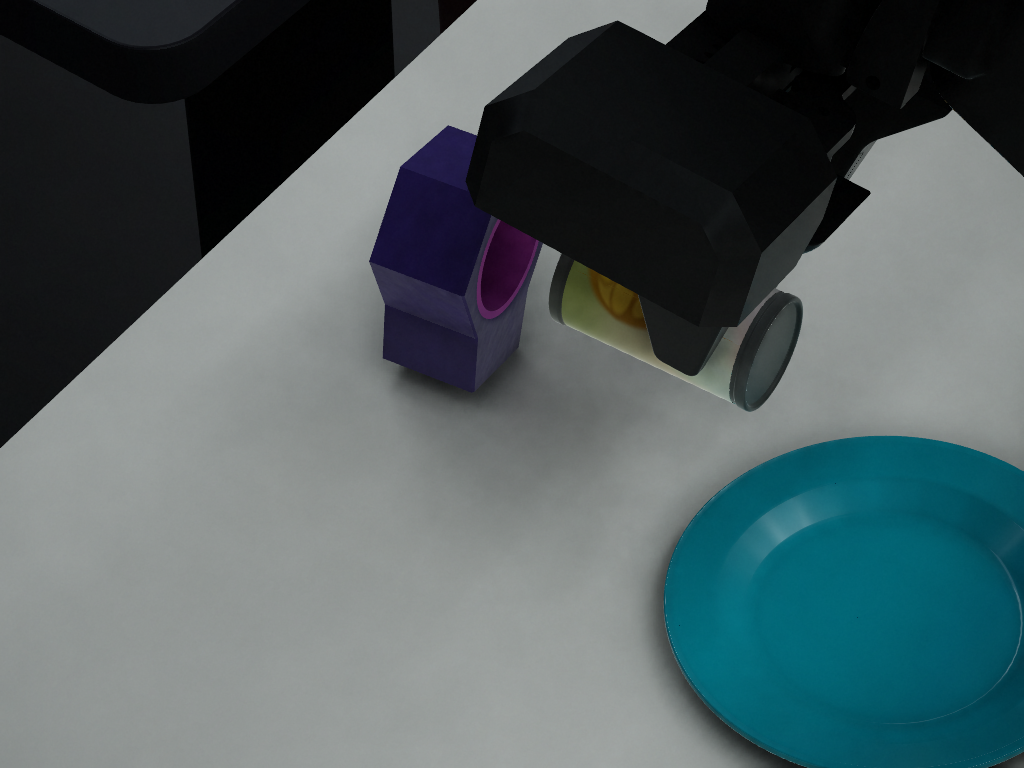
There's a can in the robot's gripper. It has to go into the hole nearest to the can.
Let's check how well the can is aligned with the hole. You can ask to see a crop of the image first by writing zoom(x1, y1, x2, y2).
zoom(370, 0, 900, 530)
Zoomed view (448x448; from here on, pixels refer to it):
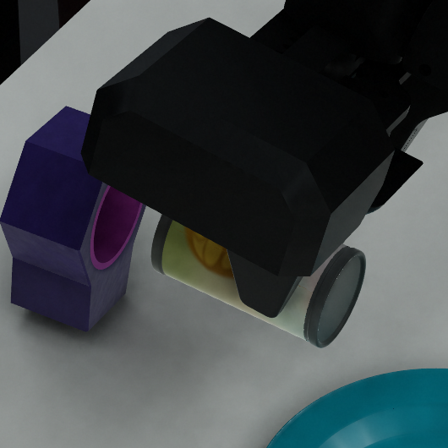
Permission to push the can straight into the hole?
No. Swing the can's rear end 3 deg up in the image, pivoting on its leading end. Shift the can 3 mm down in the image and 17 mm away from the camera. Then guide it straight in.
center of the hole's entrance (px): (118, 213)
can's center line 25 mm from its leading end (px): (257, 259)
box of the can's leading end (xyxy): [150, 176, 202, 271]
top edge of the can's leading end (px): (197, 176)
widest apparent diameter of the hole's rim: 106 px
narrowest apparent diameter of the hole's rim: 36 px
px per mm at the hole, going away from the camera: 1.2
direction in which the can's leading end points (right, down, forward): [-0.85, -0.39, 0.35]
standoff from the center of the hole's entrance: 23 mm
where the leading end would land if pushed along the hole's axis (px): (102, 196)
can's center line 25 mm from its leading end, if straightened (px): (259, 254)
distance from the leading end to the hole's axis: 17 mm
